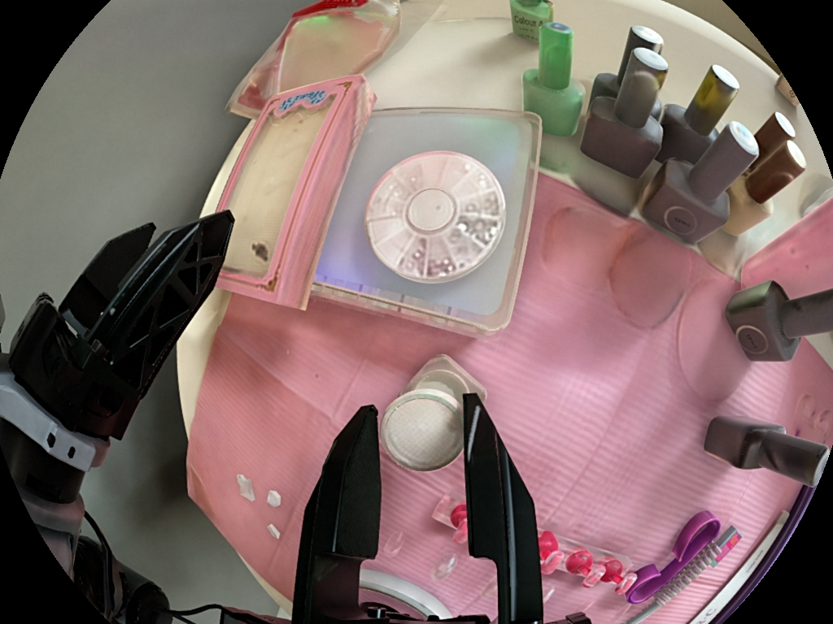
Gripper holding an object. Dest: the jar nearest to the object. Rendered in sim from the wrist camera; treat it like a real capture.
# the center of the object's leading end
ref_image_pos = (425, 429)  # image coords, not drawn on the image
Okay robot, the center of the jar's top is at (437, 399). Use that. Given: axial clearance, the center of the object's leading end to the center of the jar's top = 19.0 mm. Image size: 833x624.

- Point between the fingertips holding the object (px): (421, 403)
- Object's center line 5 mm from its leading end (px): (423, 433)
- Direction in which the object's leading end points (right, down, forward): [0.19, 0.09, 0.98]
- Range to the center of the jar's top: 12.7 cm
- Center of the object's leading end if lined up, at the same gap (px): (426, 407)
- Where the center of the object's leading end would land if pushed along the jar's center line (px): (436, 418)
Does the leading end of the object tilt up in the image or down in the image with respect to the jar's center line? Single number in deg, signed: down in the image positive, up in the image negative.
-2
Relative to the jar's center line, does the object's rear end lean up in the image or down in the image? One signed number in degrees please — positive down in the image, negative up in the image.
2
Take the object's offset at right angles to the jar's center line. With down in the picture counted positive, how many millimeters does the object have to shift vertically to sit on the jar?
-8.0 mm
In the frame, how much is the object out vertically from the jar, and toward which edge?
8.0 mm, toward the bottom edge
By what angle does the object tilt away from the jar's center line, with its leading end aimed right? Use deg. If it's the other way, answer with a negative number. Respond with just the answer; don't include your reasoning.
-5
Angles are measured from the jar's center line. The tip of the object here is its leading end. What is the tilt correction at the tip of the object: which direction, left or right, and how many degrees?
Right, 5°
